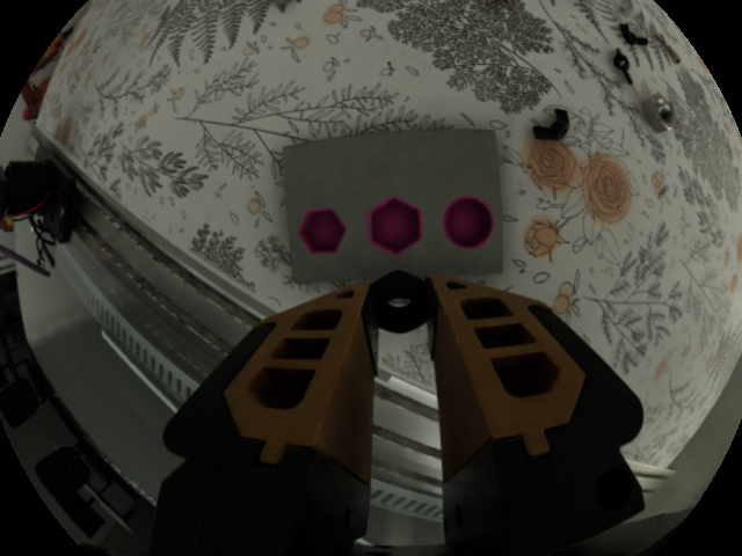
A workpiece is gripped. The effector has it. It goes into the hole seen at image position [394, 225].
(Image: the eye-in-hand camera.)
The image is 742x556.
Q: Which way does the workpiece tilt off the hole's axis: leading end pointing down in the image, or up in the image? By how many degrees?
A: up, 21°

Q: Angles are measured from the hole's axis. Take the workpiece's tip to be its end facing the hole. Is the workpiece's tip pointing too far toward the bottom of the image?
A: No

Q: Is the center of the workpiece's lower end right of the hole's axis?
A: yes

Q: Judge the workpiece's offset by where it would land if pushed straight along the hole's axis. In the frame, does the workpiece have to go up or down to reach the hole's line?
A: It has to go up in the frame.

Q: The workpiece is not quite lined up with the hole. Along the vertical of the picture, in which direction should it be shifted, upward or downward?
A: Upward
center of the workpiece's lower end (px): (398, 293)
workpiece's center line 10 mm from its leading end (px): (399, 312)
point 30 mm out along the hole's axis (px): (391, 228)
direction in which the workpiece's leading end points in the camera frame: [0.05, -0.56, 0.83]
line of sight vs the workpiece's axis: 37°

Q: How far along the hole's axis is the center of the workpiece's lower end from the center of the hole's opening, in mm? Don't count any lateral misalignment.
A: Hard to tell from nearly end-on: probably 23 to 36 mm. A side view would help.
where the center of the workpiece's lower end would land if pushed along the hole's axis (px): (399, 276)
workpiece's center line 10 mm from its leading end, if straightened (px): (398, 302)
